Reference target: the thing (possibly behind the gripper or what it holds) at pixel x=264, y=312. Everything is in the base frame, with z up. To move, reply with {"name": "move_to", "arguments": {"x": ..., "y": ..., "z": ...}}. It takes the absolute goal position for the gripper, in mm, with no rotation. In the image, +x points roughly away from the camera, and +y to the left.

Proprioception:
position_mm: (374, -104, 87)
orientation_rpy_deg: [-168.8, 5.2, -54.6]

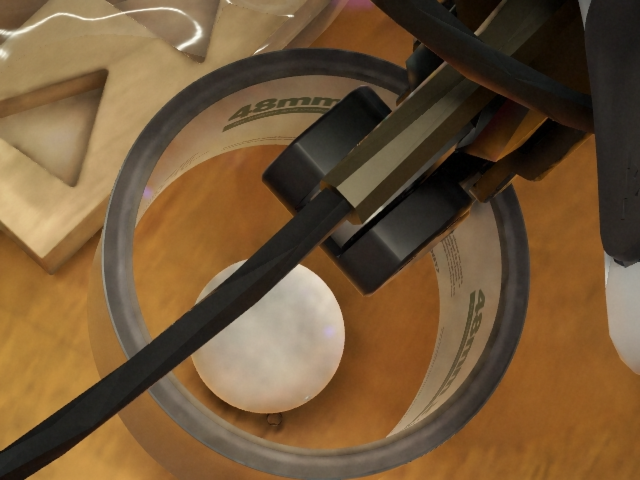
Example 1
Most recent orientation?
[-168.8, 5.2, -54.6]
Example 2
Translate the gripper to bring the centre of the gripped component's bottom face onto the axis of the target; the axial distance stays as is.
{"name": "move_to", "arguments": {"x": 380, "y": -101, "z": 87}}
